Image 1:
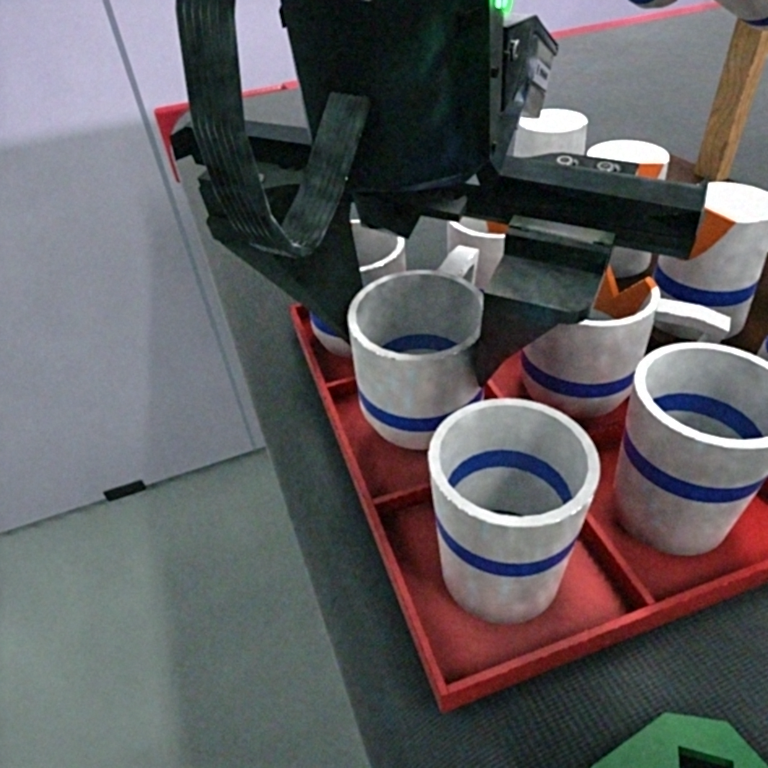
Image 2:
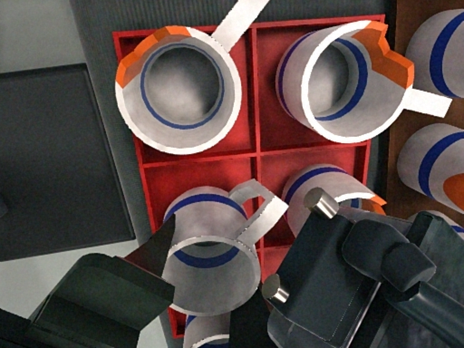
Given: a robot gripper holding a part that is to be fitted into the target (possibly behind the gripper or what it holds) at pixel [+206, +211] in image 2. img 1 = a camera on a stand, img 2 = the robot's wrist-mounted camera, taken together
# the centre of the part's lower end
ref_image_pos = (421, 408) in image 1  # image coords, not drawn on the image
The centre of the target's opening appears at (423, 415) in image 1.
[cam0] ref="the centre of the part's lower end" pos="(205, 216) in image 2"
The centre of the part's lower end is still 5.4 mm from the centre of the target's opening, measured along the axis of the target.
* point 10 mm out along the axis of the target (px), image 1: (422, 399)
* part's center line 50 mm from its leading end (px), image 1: (418, 326)
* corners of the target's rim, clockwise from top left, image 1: (326, 386), (463, 349), (534, 447), (371, 499)
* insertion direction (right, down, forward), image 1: [0.07, 0.74, 0.67]
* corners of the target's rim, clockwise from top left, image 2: (143, 167), (256, 156), (260, 248), (161, 261)
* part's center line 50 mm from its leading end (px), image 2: (207, 268)
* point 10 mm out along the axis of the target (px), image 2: (207, 218)
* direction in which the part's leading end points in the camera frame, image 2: [-0.10, -0.43, 0.90]
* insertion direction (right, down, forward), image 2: [-0.11, -0.36, 0.92]
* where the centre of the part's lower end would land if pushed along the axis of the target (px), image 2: (205, 212)
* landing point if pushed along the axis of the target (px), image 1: (421, 416)
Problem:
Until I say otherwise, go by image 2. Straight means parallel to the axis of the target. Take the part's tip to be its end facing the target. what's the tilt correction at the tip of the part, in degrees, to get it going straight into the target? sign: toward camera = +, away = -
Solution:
-4°
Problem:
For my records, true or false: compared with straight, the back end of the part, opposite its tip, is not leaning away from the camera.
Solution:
False
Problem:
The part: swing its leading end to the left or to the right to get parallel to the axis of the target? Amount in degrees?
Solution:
left, 1 degree
